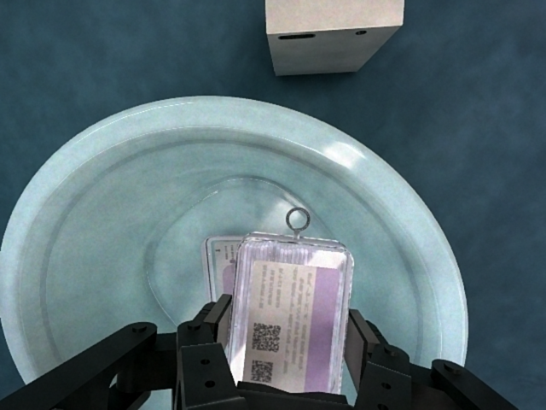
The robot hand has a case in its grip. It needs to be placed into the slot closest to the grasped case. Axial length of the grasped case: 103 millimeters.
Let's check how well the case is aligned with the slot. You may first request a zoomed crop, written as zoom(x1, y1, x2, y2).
zoom(130, 0, 470, 340)
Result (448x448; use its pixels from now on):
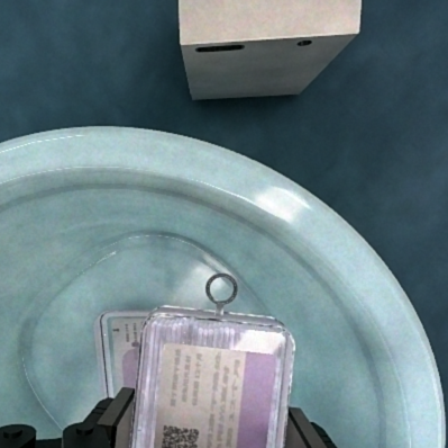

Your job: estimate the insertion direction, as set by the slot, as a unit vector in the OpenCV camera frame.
[-0.04, -0.97, -0.23]

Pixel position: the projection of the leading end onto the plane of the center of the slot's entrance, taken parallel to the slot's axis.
(220, 49)

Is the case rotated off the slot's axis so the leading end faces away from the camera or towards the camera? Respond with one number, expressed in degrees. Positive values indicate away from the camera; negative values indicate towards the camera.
13

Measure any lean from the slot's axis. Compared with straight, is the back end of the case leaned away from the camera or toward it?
Toward the camera

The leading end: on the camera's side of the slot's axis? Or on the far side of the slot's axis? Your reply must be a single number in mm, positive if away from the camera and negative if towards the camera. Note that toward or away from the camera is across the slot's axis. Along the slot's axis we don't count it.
0.6

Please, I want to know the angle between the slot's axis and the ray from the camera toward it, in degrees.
71

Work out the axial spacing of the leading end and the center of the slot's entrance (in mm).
77.2

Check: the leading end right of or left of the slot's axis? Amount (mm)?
0.1 mm right

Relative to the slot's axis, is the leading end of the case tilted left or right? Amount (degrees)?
7° right

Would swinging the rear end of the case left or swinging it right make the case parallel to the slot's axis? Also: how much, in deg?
7° right

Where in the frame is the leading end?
(223, 272)

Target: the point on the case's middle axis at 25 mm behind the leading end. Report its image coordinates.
(216, 336)

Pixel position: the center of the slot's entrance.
(219, 48)

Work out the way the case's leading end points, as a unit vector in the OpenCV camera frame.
[0.10, -0.99, -0.02]

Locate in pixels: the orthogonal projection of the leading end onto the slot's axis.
(222, 273)
